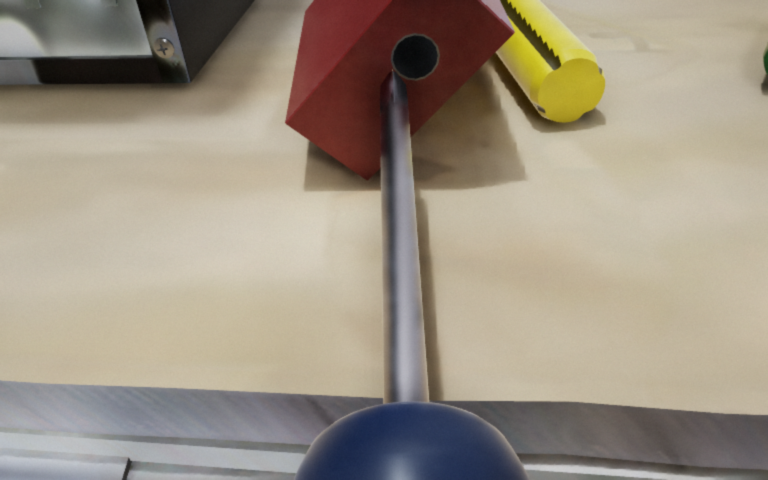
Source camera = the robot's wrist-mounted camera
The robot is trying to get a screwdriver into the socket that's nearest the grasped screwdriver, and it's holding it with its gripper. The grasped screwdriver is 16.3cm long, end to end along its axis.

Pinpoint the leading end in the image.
[392, 72]

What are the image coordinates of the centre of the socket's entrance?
[415, 57]

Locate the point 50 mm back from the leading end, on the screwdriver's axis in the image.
[400, 275]

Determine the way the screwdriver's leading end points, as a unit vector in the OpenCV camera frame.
[-0.01, -0.68, 0.74]

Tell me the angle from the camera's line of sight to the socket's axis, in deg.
23.7 degrees

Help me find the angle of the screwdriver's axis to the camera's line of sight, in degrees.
28.4 degrees

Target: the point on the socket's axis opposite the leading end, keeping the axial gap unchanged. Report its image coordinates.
[415, 59]

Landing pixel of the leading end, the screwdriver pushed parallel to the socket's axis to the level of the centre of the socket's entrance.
[392, 69]

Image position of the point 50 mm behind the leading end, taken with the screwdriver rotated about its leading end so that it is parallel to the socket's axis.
[408, 254]

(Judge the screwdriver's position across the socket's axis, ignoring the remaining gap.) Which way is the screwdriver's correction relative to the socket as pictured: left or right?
Right

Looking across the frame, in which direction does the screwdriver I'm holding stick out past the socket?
To the left.

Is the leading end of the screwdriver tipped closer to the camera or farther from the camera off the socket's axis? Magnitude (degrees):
Closer, 3.8 degrees

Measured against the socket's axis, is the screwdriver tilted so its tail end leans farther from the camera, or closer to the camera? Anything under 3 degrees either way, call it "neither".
Farther

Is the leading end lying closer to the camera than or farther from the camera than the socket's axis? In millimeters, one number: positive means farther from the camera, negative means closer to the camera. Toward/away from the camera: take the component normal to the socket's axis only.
2

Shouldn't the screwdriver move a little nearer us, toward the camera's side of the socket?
Yes

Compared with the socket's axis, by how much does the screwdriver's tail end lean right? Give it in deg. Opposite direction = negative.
-1.6

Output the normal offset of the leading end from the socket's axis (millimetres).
5 mm
